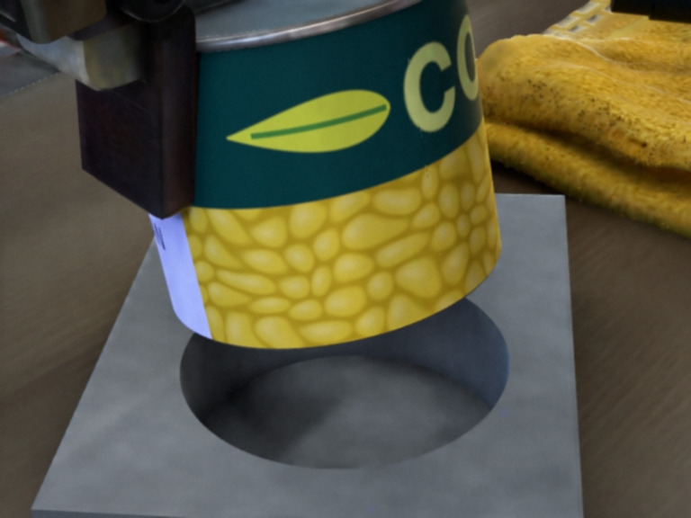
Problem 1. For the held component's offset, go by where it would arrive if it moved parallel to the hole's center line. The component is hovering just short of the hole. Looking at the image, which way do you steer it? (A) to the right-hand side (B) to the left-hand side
A
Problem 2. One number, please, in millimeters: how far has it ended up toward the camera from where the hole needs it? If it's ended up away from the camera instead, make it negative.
+4.5 mm
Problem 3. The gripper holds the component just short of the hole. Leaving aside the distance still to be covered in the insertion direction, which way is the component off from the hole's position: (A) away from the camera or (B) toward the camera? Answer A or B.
B
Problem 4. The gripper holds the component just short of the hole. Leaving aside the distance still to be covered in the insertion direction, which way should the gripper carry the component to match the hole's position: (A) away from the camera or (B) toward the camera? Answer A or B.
A
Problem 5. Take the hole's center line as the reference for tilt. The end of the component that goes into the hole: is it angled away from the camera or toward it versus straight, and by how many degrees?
Toward the camera, 8°
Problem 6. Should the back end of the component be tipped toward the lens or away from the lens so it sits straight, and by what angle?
Toward the lens, 8°
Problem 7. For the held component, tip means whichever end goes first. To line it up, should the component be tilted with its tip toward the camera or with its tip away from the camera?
Tilt it 8° with its tip away from the camera.
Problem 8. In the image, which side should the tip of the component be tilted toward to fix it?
Left
